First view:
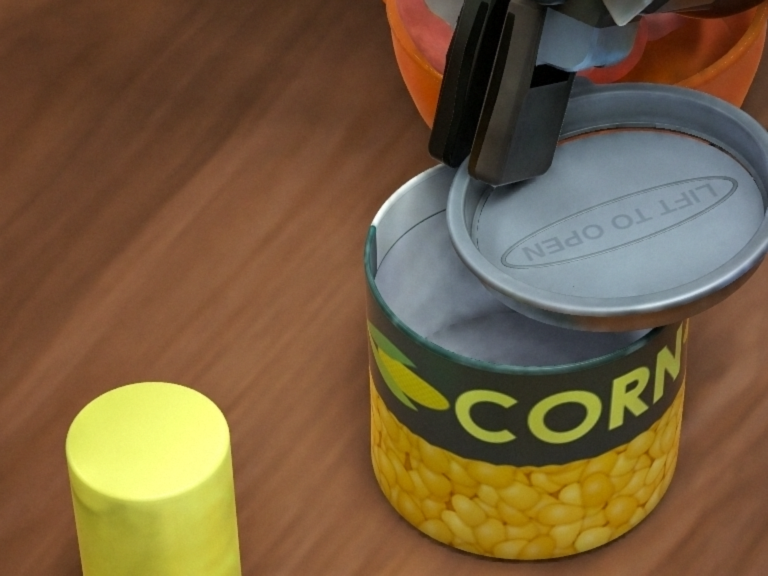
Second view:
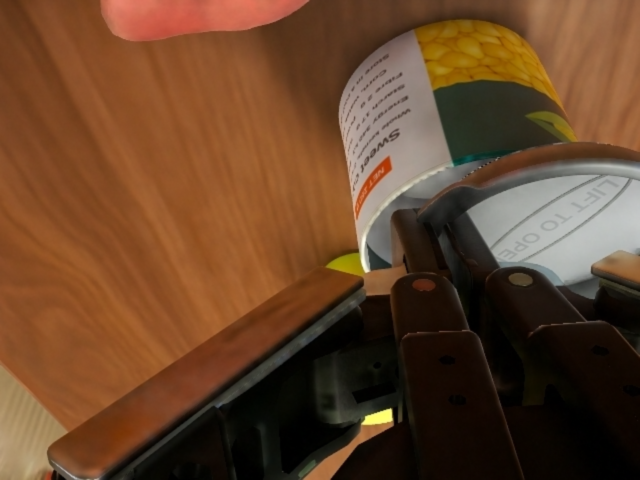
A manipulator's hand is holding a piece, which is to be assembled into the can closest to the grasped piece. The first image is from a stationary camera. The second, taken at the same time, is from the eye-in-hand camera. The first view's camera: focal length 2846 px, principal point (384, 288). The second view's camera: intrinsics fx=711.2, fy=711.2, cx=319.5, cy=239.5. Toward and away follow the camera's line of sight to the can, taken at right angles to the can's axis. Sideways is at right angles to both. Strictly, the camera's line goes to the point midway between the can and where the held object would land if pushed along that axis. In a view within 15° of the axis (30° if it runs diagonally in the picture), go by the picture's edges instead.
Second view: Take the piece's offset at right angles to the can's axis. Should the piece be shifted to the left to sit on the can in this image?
Yes
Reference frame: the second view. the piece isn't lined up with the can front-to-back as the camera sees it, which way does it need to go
back, away from the camera
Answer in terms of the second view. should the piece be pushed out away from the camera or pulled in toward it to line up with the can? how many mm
pushed out away from the camera, 6 mm
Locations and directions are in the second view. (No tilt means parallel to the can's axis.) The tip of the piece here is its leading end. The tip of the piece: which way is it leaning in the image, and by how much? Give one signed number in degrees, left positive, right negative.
-7°
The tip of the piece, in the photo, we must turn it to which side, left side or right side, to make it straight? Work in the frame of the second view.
left
